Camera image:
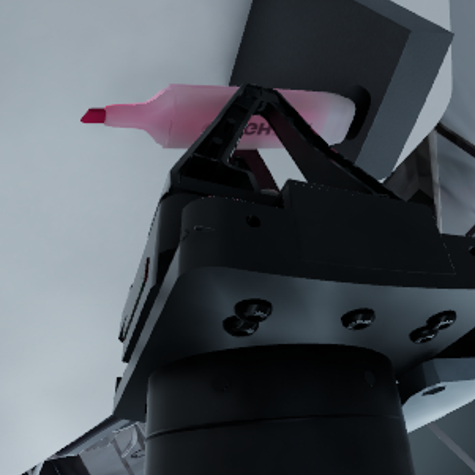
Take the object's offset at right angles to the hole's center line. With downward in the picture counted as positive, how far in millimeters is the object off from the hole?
+3.0 mm
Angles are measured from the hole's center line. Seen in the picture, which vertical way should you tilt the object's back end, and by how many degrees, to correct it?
Down, 7.9°
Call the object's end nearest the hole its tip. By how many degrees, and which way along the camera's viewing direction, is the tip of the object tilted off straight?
7.8° toward the camera
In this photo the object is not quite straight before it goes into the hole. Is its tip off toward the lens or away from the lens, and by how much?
Toward the lens, 7.8°
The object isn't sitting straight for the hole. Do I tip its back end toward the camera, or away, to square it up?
Toward
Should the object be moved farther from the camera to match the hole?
Yes
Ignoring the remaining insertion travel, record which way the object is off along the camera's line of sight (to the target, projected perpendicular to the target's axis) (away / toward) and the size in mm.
Toward, 2.1 mm
